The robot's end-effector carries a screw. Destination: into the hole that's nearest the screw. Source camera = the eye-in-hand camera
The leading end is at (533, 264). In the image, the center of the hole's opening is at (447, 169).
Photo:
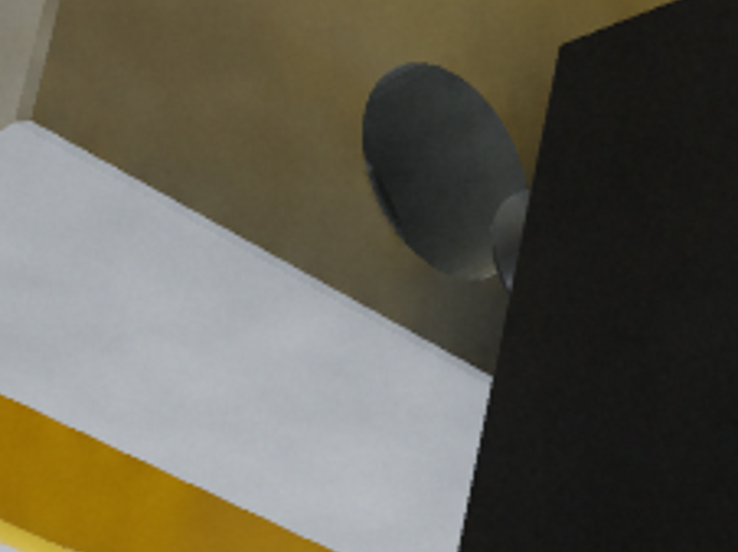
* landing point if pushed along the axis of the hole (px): (508, 275)
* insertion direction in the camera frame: [-0.74, 0.35, 0.58]
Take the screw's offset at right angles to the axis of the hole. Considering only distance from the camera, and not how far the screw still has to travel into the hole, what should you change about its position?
Move it closer to the camera
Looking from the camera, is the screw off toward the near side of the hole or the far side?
Far side
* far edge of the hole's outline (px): (513, 142)
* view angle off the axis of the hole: 50°
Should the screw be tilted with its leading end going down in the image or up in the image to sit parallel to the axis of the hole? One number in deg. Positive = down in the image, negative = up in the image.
0
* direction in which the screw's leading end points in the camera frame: [-0.77, 0.37, 0.51]
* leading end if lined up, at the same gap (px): (472, 158)
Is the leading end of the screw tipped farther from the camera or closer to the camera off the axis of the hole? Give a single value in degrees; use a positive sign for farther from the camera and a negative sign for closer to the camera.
-4
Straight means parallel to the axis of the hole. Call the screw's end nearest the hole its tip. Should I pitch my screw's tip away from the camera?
Yes.
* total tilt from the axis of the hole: 4°
